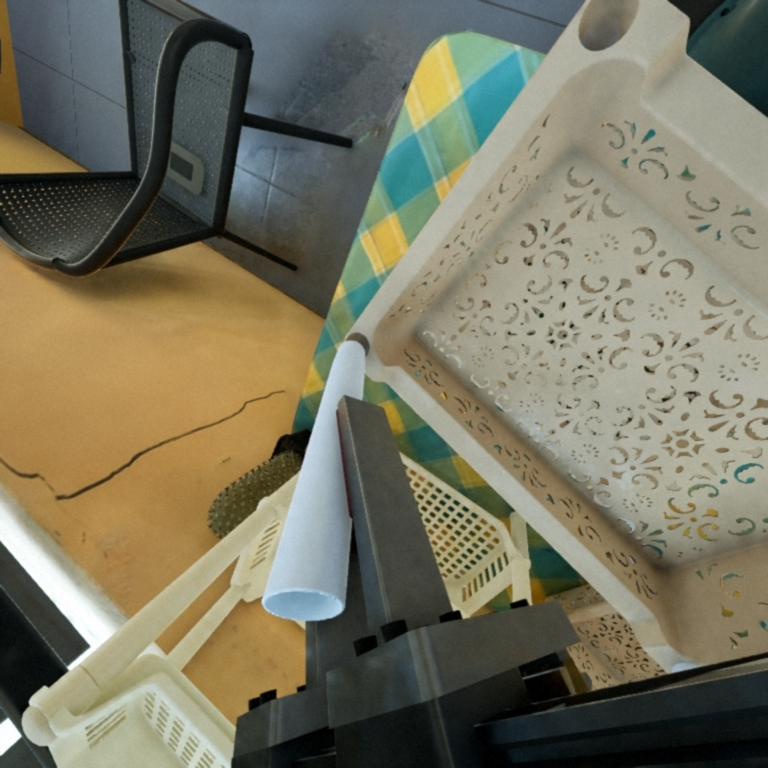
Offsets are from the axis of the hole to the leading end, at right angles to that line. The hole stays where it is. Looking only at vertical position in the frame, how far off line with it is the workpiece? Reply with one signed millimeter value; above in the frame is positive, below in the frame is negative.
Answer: -2.1 mm

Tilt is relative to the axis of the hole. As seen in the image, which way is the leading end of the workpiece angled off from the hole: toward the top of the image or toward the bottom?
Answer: top

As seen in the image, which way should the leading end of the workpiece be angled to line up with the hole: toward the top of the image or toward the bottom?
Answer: bottom

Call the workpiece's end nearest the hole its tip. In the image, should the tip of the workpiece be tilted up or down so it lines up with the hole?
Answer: down

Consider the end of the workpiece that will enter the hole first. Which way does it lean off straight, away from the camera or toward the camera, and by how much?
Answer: Away from the camera, 16°
